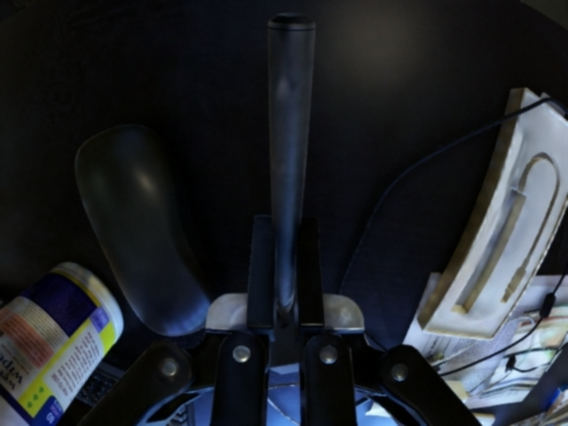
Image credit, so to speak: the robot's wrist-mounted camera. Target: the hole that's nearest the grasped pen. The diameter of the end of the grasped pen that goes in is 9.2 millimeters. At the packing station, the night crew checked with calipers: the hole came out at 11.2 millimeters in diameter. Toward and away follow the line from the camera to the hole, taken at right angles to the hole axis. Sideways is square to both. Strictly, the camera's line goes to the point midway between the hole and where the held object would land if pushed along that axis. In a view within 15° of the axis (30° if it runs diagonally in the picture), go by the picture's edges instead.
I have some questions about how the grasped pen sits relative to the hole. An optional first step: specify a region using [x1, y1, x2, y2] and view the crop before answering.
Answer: [220, 270, 320, 370]
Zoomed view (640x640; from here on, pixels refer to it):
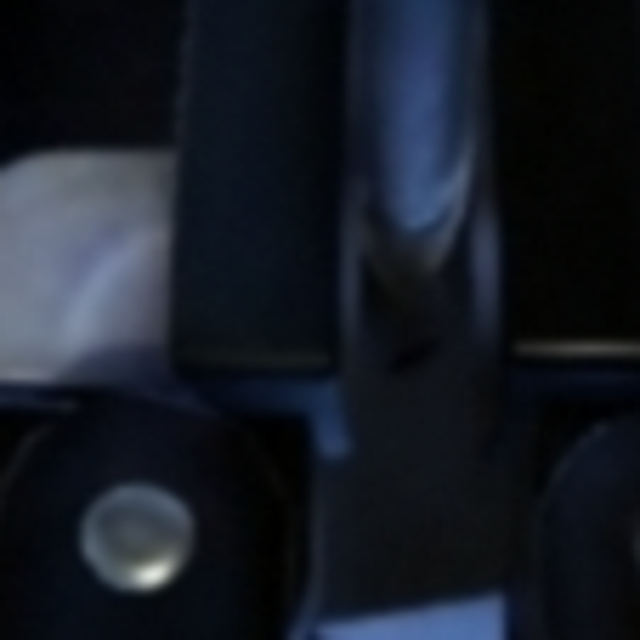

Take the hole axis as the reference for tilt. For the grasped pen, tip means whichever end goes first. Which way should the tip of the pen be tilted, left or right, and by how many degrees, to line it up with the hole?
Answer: Right, 11 degrees

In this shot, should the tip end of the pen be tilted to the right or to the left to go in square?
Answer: It should be tilted to the right.

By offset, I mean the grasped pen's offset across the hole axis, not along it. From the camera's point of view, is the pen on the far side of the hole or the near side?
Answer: The far side

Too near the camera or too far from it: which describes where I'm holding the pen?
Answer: Too far from it.
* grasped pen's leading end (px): [405, 275]
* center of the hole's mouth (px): [383, 312]
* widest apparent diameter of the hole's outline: 131 px
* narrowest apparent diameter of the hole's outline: 122 px
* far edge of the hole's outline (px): [353, 259]
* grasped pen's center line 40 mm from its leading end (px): [412, 45]
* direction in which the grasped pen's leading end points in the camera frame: [-0.01, 0.68, 0.74]
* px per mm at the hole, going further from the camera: 11.0
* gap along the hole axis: 3 mm
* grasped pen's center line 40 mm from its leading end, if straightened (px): [311, 98]
